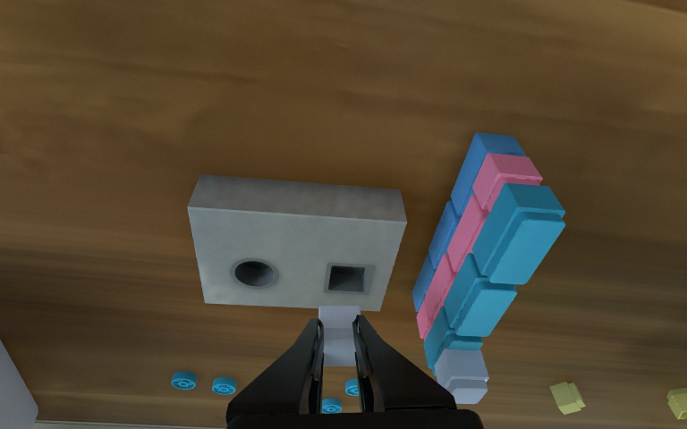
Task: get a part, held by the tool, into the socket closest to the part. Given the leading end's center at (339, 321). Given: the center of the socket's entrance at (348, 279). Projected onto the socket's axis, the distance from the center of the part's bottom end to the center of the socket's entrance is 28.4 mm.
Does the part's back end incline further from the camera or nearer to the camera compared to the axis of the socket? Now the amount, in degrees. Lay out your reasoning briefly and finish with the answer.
If it were straight, the part would be seen about 57° from end-on
It's seen about 43° from end-on
Its back end leans 57 - 43 = 14° nearer to the camera, so its leading end points further from the camera
=> nearer, 14°
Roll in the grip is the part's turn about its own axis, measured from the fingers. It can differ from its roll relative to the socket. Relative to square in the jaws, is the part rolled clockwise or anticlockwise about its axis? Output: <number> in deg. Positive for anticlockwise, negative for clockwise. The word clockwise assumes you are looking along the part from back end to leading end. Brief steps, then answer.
Across its leading end, its midline runs from (319, 321) to (359, 321)
Square in the fingers, that would run from (319, 321) to (359, 320)
So it's rolled about 2° clockwise
=> -2
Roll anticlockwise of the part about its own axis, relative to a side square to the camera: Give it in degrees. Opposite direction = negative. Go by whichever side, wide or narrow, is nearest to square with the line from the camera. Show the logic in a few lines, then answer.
Across its leading end, its midline runs from (319, 321) to (359, 321)
Square to the camera, that would run from (319, 321) to (359, 320)
So it's rolled about 2° clockwise
=> -2
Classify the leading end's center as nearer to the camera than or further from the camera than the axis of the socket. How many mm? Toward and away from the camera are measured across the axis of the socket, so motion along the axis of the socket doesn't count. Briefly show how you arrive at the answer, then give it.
Leading end at (339, 321), socket at (348, 279)
Gap along the axis ≈ 28.4 mm
Pushed straight in, it lands at (338, 276)
Its miss has a component of 3.0 px nearer to the camera
Scale that way ≈ 1.15 px/mm
Offset = 3.0 / 1.15 = 2.6 mm
=> nearer, 2.6 mm
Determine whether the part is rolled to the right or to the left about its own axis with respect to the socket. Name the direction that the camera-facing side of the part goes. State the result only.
left
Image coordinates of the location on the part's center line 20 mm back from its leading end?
(340, 351)
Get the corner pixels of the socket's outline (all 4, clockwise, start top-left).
(331, 265), (371, 267), (364, 292), (327, 290)
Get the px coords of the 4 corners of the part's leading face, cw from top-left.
(318, 305), (360, 305), (358, 336), (319, 336)
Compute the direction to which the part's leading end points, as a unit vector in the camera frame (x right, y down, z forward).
[-0.03, -0.46, 0.89]
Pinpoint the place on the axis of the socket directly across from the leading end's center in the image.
(350, 323)
